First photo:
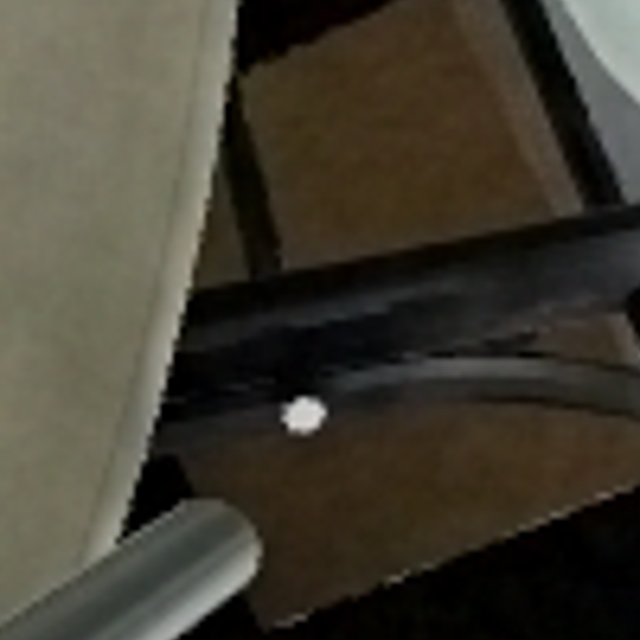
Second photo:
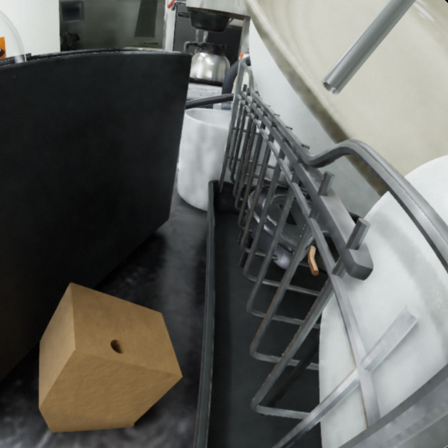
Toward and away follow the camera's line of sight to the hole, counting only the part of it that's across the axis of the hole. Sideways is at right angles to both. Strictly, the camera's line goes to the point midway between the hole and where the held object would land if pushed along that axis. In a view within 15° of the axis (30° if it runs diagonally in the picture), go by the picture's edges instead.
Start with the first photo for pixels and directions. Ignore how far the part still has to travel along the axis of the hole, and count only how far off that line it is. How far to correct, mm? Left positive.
-1.7 mm
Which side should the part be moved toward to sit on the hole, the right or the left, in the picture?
right
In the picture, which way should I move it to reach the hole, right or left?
right
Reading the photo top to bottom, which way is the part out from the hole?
Toward the top
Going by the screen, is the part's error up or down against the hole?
The error is up on the screen.
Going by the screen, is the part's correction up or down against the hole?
The correction is down on the screen.
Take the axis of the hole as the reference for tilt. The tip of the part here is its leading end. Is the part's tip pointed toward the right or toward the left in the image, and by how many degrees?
Toward the right, 2°
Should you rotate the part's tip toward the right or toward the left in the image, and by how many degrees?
Toward the left, 2°
